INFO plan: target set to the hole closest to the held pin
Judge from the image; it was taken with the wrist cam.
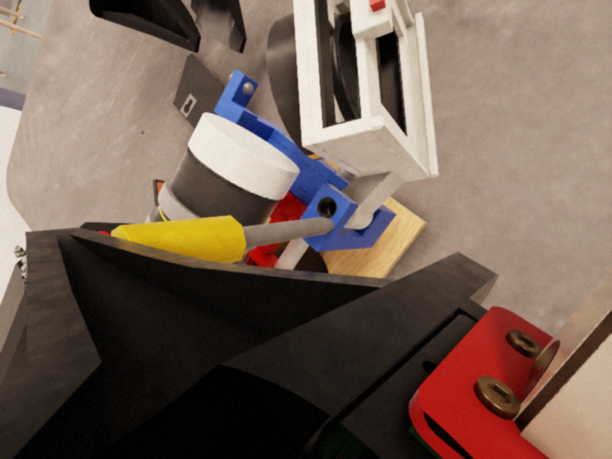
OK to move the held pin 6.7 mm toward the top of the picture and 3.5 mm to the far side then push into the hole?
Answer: Not yet. Swing the held pin's tail end 8.3° toward the top of the picture and 10.6° to the near side, pivoting on its leading end. Then make that move, and push it straight in.

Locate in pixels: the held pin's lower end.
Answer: (330, 224)

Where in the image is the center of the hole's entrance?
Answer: (326, 207)

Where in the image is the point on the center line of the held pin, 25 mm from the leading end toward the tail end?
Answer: (289, 230)

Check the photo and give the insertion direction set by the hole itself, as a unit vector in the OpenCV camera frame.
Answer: [0.49, 0.02, 0.87]

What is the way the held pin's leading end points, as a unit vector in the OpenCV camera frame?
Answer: [0.66, -0.10, 0.75]

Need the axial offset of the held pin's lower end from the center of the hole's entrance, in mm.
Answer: 1.5

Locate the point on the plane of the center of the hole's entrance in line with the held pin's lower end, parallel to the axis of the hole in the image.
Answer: (332, 224)

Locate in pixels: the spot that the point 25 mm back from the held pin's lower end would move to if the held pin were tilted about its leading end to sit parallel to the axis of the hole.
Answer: (300, 222)
